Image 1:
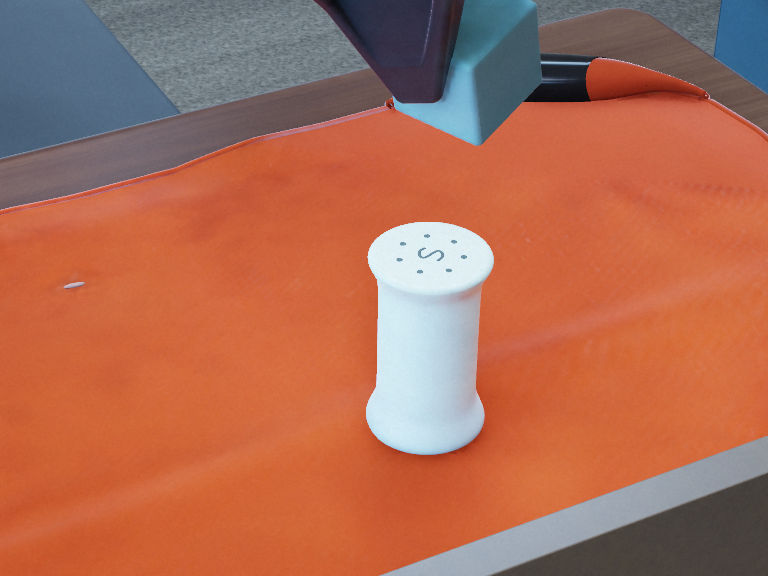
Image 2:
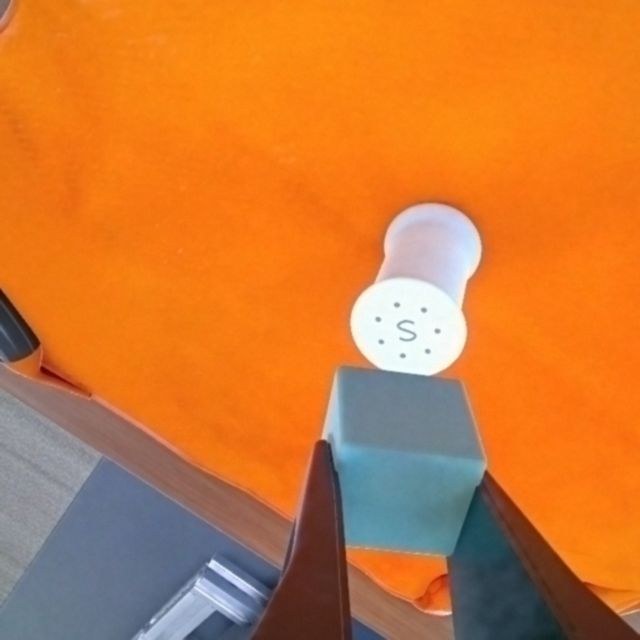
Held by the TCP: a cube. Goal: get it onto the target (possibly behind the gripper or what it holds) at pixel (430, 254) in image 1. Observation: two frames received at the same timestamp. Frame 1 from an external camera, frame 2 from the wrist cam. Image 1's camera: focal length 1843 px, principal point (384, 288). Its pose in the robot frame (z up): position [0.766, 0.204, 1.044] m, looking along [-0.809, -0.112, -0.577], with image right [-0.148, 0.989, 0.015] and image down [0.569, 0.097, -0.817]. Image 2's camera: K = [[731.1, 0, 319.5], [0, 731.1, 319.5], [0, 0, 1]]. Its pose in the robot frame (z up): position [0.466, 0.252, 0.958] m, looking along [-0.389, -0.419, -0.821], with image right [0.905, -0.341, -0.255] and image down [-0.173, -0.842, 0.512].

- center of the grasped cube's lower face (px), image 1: (468, 96)
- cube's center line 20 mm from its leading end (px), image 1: (460, 26)
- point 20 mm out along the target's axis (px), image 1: (433, 180)
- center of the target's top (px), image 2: (406, 330)
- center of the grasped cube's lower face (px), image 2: (388, 417)
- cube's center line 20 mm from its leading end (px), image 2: (399, 494)
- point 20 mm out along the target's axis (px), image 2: (392, 376)
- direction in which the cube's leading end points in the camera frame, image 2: [-0.02, -0.53, 0.85]
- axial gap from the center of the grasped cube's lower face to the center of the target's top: 45.8 mm
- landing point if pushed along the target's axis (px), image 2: (421, 300)
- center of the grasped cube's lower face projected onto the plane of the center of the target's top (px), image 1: (460, 272)
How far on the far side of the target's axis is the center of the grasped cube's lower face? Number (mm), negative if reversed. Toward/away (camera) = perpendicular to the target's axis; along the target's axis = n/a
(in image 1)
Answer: -6.8
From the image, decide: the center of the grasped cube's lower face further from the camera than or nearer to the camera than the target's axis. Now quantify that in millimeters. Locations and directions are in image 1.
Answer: nearer, 6.8 mm
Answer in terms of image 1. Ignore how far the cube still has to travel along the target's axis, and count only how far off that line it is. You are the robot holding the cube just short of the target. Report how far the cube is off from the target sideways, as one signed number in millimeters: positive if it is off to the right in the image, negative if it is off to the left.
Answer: +6.9 mm
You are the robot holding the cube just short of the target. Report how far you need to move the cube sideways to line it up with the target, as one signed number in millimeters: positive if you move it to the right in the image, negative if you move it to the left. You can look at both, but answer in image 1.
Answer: -6.9 mm
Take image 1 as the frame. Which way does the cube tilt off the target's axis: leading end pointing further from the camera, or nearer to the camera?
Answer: further
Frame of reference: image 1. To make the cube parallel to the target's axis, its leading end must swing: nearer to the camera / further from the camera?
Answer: nearer
